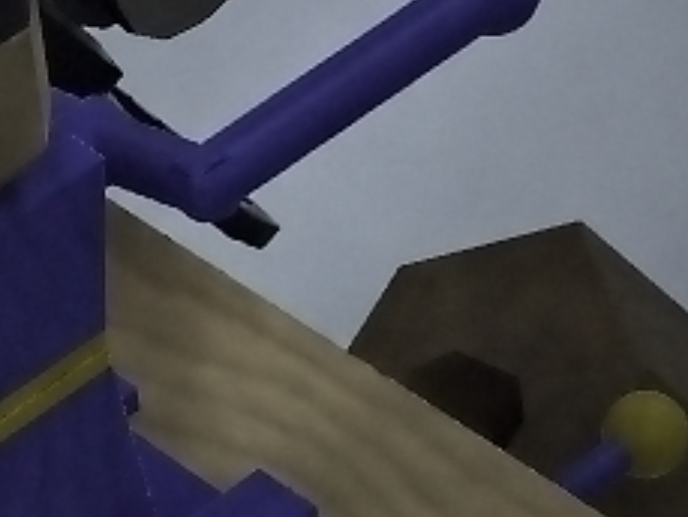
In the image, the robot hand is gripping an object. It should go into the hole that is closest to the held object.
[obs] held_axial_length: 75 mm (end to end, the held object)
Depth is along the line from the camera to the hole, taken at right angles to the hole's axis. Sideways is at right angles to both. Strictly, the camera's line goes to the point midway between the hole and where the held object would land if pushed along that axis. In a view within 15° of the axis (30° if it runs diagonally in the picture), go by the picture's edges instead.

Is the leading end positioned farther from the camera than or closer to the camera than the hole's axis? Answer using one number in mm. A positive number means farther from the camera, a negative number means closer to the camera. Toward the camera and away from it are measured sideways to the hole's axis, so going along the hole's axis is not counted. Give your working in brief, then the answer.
Leading end at (270, 238), hole at (458, 408)
Gap along the axis ≈ 26.4 mm
Pushed straight in, it lands at (435, 370)
Its miss has a component of 41.3 px farther from the camera
Scale that way ≈ 6.79 px/mm
Offset = 41.3 / 6.79 = 6.1 mm
Final answer: +6.1

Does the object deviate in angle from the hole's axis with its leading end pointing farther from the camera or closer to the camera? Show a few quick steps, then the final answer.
Leading end at (270, 238)
20 mm back along its center line: (123, 121)
If it were straight, that would be at (138, 132)
The difference has a component of 20.9 px farther from the camera
At about 6.52 px/mm, that's 20.9 / 6.52 = 3.2 mm
Its back end leans asin(3.2 / 20) = 9° that way, so its leading end points closer to the camera
Final answer: Closer

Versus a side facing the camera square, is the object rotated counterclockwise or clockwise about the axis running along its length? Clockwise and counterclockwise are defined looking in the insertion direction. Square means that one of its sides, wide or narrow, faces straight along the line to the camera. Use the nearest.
Clockwise

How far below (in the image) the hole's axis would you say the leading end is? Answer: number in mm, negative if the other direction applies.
-1.5
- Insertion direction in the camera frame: [0.62, 0.45, 0.64]
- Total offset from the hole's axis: 6.3 mm
